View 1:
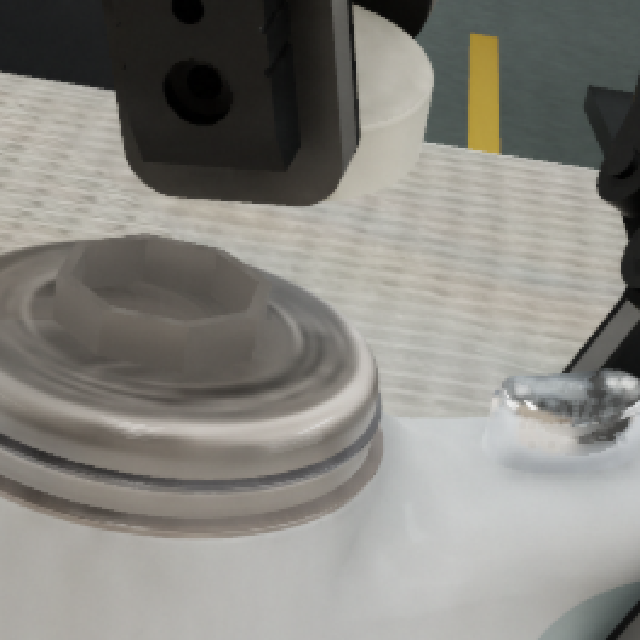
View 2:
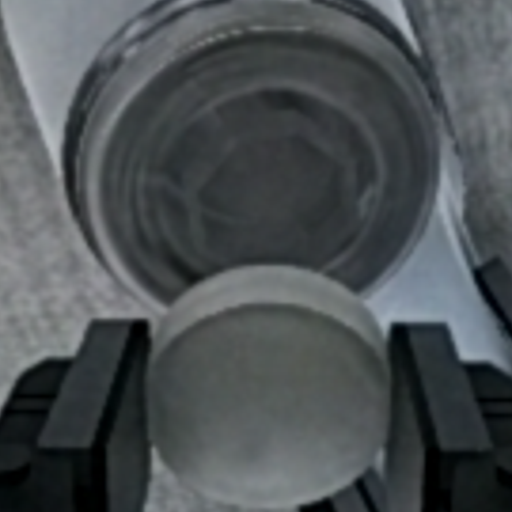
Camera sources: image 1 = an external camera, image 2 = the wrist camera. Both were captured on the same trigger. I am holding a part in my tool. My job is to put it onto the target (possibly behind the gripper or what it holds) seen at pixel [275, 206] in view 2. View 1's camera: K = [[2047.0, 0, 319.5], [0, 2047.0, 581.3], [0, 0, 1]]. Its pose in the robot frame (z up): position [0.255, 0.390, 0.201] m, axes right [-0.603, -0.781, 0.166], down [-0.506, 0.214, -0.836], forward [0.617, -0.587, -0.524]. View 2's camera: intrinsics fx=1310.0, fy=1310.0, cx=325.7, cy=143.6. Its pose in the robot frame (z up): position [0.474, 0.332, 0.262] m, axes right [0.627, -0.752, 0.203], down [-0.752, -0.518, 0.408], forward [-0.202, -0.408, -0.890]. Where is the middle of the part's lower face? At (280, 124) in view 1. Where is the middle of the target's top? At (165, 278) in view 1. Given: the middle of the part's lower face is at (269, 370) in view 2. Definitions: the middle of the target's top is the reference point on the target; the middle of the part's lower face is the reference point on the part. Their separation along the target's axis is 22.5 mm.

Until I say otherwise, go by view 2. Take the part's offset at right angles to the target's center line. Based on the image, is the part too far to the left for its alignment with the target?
Yes

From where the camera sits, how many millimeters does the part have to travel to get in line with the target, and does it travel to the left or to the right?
7.4 mm, to the right

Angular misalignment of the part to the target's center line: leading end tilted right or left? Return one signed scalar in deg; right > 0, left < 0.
+10

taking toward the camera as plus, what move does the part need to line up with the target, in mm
+9.5 mm

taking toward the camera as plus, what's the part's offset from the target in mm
-9.5 mm
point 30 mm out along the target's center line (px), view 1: (201, 19)
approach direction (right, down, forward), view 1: [-0.17, 0.84, 0.52]
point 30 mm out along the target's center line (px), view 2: (318, 322)
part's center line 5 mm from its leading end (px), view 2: (268, 394)
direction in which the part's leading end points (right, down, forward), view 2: [-0.03, -0.42, 0.91]
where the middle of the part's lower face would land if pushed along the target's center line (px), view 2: (242, 280)
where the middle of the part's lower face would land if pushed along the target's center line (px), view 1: (248, 317)
